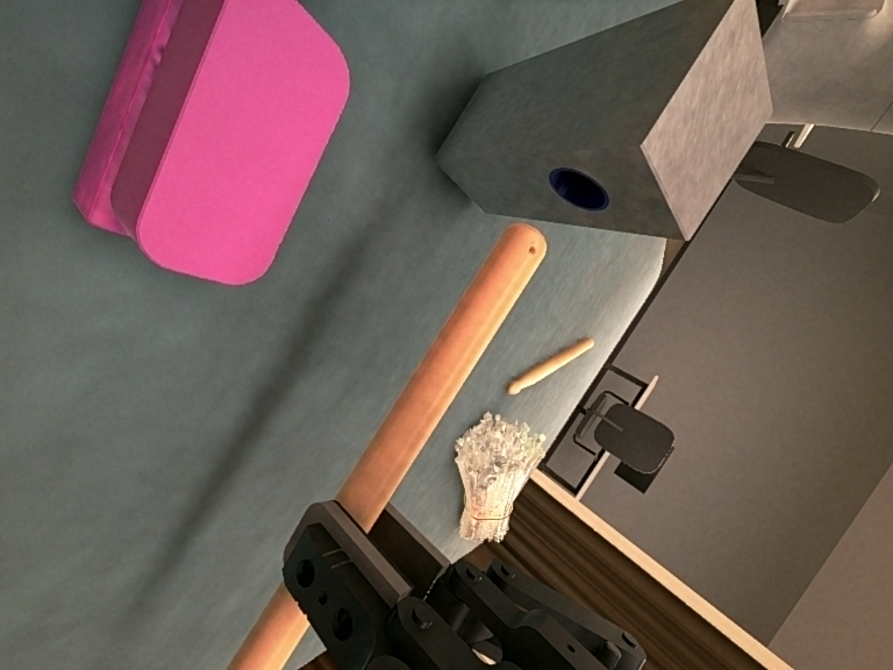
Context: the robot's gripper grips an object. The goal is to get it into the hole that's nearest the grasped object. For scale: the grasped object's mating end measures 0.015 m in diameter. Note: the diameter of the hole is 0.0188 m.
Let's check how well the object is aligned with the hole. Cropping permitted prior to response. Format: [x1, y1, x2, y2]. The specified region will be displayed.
[380, 70, 740, 430]
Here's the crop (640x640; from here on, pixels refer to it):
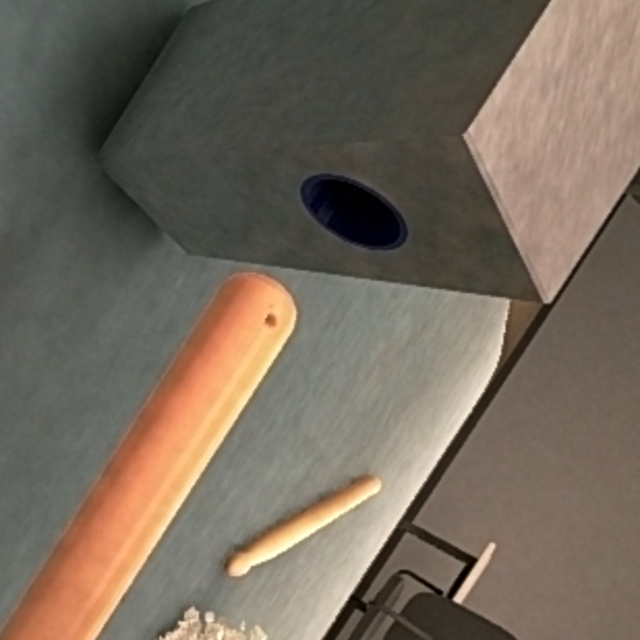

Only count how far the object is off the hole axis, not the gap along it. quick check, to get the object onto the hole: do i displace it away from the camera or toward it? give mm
away from the camera, 5.9 mm

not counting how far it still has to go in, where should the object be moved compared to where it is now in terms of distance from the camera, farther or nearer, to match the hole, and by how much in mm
farther, 5.9 mm

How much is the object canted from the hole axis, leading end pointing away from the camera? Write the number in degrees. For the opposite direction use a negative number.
0

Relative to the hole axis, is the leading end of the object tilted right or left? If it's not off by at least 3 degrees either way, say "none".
none

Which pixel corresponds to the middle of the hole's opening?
(352, 214)

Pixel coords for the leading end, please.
(271, 284)

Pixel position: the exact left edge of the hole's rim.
(308, 188)

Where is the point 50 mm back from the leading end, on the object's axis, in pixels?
(119, 522)

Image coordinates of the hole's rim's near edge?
(368, 191)

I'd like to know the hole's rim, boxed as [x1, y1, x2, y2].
[306, 179, 400, 246]

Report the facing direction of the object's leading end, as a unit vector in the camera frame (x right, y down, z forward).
[0.53, -0.84, -0.02]

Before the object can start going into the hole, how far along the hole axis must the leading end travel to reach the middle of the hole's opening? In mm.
20.6 mm

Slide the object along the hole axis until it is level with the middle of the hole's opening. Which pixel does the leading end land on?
(334, 184)
